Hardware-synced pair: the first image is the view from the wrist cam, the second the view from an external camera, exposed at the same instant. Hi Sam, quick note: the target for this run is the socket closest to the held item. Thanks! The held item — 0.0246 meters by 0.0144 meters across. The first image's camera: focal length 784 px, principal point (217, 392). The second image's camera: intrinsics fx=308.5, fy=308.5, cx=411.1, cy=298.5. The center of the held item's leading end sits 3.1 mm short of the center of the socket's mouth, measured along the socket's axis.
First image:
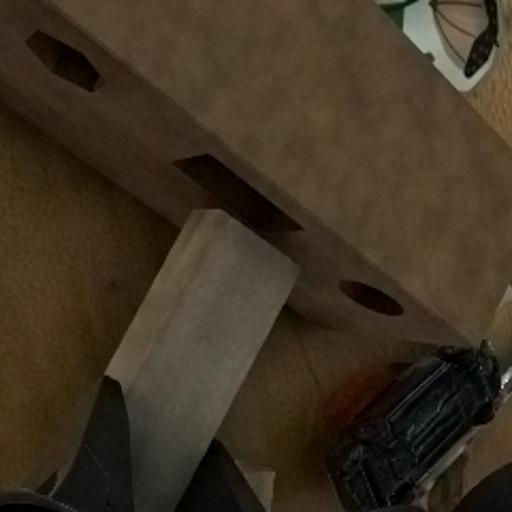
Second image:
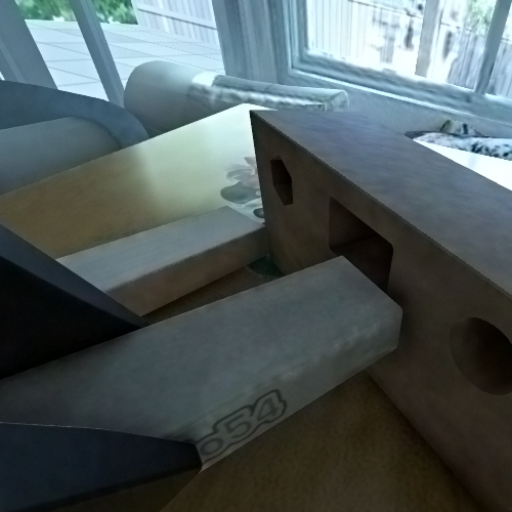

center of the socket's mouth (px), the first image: (238, 196)
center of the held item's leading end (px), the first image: (247, 238)
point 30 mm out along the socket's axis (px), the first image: (172, 324)
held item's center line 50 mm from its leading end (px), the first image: (141, 438)
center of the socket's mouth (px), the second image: (356, 247)
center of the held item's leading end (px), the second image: (369, 300)
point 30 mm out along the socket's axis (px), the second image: (232, 284)
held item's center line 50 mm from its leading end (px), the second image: (123, 420)
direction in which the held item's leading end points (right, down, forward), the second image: [0.73, -0.39, 0.56]
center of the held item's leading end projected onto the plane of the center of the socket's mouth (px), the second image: (378, 296)
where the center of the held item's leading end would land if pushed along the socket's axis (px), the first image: (254, 226)
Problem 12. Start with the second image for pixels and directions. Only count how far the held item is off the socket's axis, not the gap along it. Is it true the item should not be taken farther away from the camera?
No
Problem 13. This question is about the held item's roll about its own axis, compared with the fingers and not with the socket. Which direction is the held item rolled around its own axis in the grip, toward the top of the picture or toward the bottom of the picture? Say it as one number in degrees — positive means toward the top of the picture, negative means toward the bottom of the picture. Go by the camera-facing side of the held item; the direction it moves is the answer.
0
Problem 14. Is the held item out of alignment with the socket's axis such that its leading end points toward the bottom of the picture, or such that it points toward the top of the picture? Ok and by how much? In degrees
up, 3 deg
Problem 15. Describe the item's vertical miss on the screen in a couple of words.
Too far down
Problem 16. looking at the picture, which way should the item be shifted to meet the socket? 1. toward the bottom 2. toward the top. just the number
2
